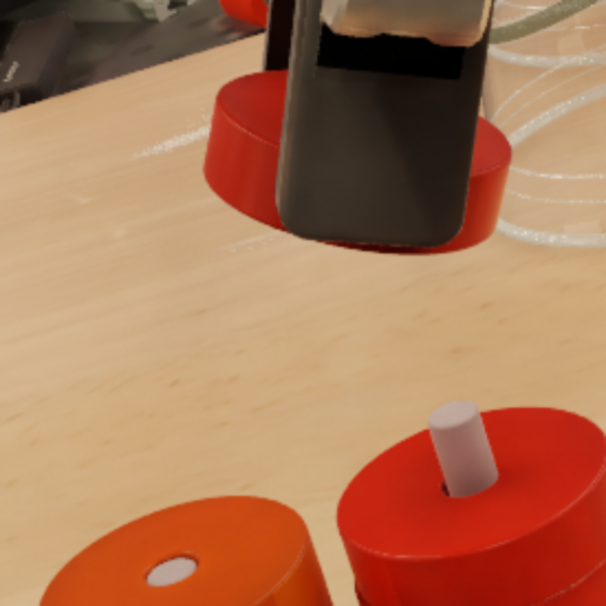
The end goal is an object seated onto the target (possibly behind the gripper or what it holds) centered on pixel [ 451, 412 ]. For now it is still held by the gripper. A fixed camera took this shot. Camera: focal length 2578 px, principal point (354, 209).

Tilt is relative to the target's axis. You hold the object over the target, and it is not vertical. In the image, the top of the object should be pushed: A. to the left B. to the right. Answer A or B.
A
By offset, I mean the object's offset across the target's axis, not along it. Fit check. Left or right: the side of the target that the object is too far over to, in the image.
Left
